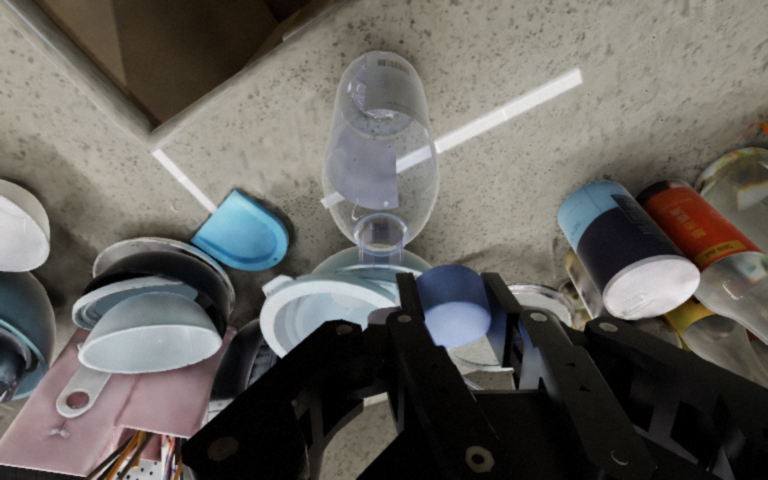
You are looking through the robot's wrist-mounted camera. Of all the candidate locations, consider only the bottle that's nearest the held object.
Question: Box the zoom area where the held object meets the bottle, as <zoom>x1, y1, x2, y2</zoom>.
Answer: <zoom>280, 130, 560, 410</zoom>
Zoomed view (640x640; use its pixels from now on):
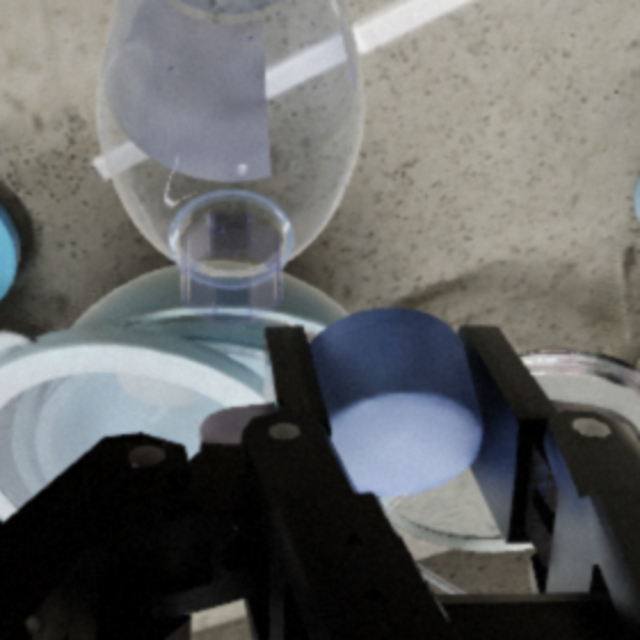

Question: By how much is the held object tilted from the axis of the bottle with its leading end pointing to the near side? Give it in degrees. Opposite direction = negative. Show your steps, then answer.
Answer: If it were straight, the held object would be seen about 47° from end-on
It's seen about 49° from end-on
Its back end leans 49 - 47 = 2° to the far side, so its leading end points to the near side
Answer: 2

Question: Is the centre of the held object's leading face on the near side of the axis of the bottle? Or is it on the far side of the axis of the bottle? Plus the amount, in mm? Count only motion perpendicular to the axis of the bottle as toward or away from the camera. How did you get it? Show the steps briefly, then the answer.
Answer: Leading end at (382, 365), bottle at (231, 288)
Gap along the axis ≈ 41.1 mm
Pushed straight on, it lands at (357, 227)
Its miss has a component of 50.6 px to the near side
Scale that way ≈ 3.42 px/mm
Offset = 50.6 / 3.42 = 14.8 mm
Answer: 14.8 mm to the near side

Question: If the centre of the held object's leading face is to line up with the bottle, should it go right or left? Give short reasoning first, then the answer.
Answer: Leading end at (382, 365), bottle at (231, 288)
Gap along the axis ≈ 41.1 mm
Pushed straight on, it lands at (357, 227)
Its miss has a component of 130.4 px right
Scale that way ≈ 4.48 px/mm
Offset = 130.4 / 4.48 = 29.1 mm
Answer: left

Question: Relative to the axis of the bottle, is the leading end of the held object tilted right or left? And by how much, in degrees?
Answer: 0°

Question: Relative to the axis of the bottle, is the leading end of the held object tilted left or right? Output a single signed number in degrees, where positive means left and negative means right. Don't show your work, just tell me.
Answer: 0
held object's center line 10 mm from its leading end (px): (389, 408)
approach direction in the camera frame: [-0.01, -0.64, 0.77]
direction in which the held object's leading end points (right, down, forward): [-0.01, -0.65, 0.76]
